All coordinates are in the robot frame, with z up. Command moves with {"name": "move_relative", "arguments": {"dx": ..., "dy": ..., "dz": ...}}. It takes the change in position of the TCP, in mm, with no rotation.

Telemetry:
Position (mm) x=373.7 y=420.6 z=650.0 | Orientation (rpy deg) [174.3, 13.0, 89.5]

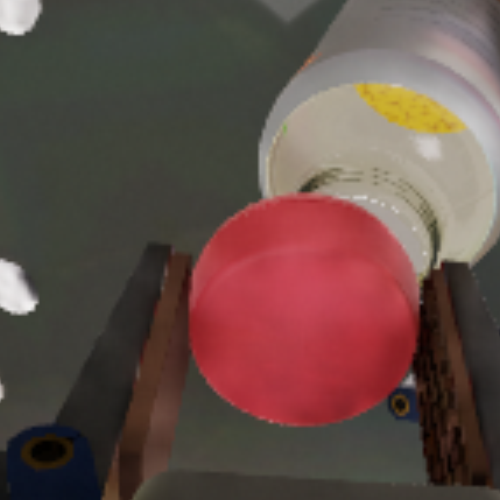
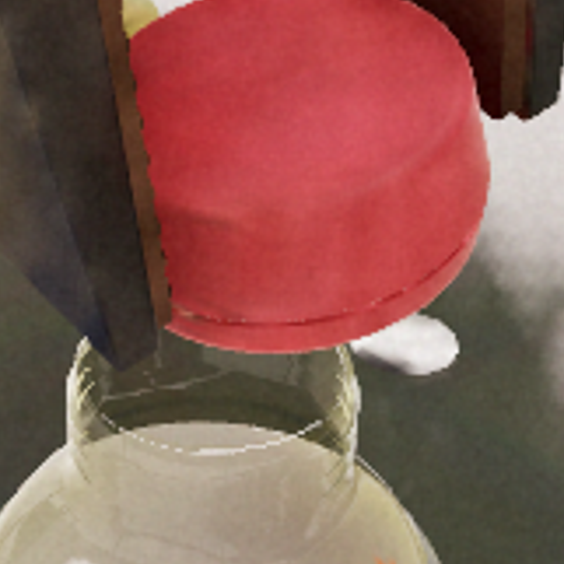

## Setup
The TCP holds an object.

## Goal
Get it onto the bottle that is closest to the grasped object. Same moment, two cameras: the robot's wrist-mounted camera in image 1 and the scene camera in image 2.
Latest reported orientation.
[174.3, 13.0, 89.5]
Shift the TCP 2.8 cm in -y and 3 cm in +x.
{"name": "move_relative", "arguments": {"dx": 30.0, "dy": -28.0, "dz": 0.0}}
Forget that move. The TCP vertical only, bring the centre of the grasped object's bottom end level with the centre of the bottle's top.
{"name": "move_relative", "arguments": {"dx": 0.0, "dy": 0.0, "dz": -18.1}}
